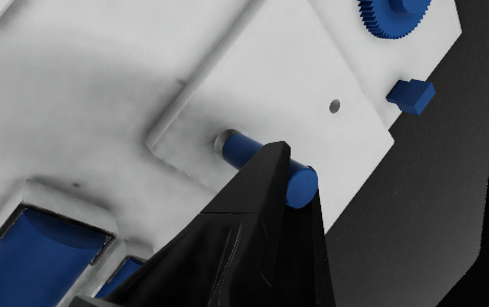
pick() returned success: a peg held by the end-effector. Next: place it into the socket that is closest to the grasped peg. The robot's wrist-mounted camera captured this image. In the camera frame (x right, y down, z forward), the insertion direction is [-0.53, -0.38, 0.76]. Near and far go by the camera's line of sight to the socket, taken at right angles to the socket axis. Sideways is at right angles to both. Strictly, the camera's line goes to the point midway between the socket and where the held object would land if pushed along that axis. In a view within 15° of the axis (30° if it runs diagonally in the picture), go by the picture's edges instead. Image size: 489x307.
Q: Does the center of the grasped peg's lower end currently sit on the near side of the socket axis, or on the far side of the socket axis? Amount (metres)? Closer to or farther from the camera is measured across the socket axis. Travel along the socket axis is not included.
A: 0.0033 m to the near side

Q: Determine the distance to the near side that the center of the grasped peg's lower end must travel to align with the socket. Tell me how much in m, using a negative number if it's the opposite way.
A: -0.0033

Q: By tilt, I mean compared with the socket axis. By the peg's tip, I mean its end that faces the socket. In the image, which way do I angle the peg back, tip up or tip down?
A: Tip up

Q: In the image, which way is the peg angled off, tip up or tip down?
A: Tip down

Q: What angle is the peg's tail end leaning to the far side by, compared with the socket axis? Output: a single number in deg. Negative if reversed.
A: 0

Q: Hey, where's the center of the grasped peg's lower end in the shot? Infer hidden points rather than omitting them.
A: (236, 149)

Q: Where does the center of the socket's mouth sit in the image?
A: (229, 144)

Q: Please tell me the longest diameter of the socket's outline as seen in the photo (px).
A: 33

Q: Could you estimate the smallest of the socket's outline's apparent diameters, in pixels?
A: 28

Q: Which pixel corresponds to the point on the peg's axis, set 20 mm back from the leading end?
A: (258, 162)

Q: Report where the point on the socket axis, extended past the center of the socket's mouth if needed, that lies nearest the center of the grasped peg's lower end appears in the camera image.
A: (240, 153)

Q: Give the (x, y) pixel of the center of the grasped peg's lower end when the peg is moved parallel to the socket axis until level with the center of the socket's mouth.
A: (225, 140)
